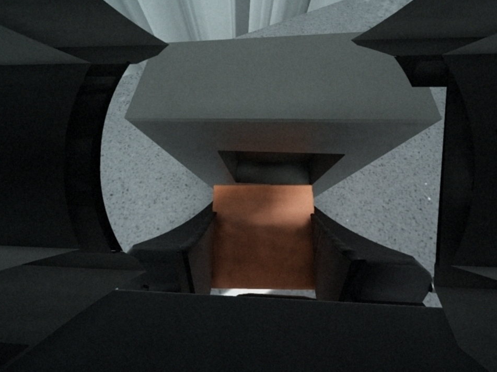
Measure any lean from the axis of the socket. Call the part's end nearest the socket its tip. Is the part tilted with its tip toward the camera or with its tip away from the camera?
It's tilted 7° with its tip toward the camera.
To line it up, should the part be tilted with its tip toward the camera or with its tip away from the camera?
Tilt it 7° with its tip away from the camera.
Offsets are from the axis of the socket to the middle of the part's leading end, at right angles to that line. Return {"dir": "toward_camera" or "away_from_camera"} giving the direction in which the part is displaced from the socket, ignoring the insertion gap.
{"dir": "away_from_camera"}
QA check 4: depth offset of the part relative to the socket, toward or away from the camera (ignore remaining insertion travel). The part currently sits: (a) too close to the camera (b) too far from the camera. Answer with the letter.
b
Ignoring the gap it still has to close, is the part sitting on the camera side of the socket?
No
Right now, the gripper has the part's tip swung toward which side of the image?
Left
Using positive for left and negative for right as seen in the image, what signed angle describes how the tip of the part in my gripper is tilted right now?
4°
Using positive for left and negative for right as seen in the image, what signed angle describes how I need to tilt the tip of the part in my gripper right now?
-4°
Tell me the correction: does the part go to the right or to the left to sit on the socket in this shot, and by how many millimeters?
To the right, 10.2 millimeters
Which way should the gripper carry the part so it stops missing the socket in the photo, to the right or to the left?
It should carry it to the right.
